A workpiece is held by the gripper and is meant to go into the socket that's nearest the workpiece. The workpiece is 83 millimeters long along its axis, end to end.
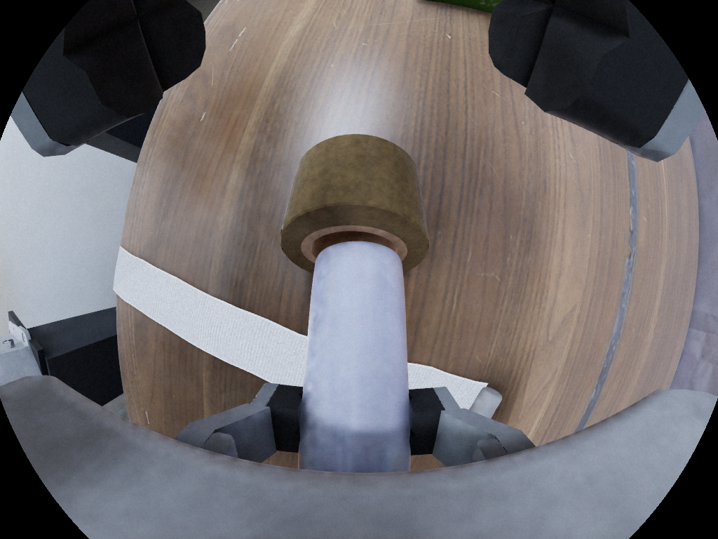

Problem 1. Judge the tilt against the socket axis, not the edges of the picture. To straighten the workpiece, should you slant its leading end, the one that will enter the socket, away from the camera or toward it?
toward

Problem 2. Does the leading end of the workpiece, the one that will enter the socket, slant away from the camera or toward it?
away

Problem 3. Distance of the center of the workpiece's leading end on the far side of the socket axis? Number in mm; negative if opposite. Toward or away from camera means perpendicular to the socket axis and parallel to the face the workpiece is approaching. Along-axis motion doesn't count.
0.6

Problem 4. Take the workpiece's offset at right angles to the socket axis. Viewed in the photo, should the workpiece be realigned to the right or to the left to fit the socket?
Left

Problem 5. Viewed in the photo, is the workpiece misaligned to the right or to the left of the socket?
Right

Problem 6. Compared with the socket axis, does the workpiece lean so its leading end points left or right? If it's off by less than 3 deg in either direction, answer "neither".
neither
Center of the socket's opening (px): [353, 252]
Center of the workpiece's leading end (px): [358, 262]
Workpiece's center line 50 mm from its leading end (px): [355, 389]
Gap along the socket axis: 4.3 mm
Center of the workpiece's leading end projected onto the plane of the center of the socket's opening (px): [359, 253]
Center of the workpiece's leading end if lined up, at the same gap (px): [353, 261]
